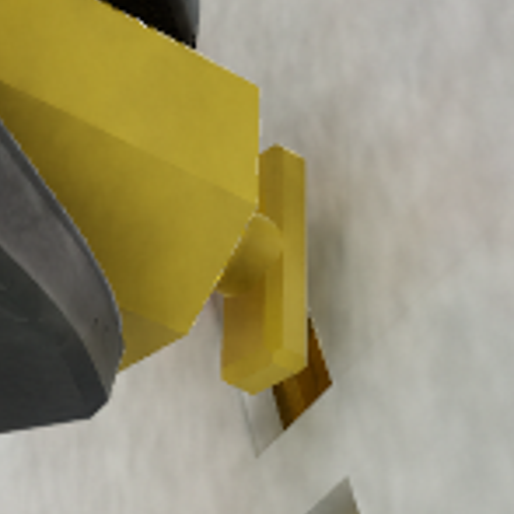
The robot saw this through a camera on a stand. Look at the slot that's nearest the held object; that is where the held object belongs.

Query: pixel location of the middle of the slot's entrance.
[260, 318]
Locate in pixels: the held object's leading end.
[285, 274]
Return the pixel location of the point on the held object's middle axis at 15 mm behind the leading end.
[140, 207]
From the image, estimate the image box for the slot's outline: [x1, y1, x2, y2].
[204, 198, 326, 450]
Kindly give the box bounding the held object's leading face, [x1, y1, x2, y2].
[254, 154, 315, 403]
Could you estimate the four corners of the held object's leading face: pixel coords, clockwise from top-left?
[259, 187], [314, 154], [315, 373], [254, 403]
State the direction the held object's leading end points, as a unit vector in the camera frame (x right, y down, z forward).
[0.75, 0.44, 0.50]
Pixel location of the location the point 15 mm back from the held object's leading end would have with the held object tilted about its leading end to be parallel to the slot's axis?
[142, 205]
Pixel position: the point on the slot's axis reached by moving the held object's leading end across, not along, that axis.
[234, 306]
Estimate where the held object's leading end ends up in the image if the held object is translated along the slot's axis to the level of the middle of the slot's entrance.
[311, 287]
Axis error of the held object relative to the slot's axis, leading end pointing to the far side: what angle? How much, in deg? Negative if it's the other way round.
-0.5
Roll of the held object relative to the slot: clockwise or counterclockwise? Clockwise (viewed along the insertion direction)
Clockwise
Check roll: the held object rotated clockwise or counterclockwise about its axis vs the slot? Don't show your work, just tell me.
Clockwise
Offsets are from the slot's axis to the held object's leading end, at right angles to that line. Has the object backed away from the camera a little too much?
No
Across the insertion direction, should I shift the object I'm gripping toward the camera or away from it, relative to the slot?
I should shift it away from the camera.
